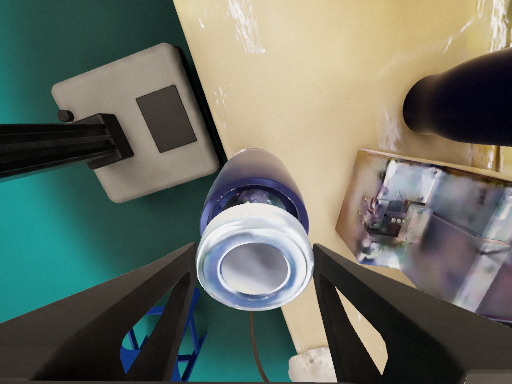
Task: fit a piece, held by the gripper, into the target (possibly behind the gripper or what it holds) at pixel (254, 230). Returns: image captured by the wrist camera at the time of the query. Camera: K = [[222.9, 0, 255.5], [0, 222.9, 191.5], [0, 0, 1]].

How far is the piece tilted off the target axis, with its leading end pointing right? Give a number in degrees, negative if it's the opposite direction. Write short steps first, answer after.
Leading end at (254, 251)
10 mm back along its center line: (254, 264)
If it were straight, that would be at (254, 262)
The difference has a component of 0.1 px left
At about 1.95 px/mm, that's 0.1 / 1.95 = 0.1 mm
Its tail end leans asin(0.1 / 10) = 1° that way, so its leading end points right
=> 1

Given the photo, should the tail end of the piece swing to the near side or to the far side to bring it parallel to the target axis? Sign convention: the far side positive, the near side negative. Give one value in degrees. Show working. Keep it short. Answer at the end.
If it were straight, the piece would be seen about 33° from end-on
It's seen about 39° from end-on
Its tail end leans 39 - 33 = 6° to the far side, so its leading end points to the near side
=> -6
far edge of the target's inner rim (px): (254, 270)
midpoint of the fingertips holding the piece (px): (254, 253)
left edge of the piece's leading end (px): (200, 251)
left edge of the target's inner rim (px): (206, 230)
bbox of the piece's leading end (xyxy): [200, 203, 309, 291]
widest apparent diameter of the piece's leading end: 109 px
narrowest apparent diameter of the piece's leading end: 88 px
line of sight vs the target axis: 27°
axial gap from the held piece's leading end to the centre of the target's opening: 24.0 mm
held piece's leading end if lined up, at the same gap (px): (254, 250)
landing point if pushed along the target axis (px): (254, 231)
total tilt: 6°
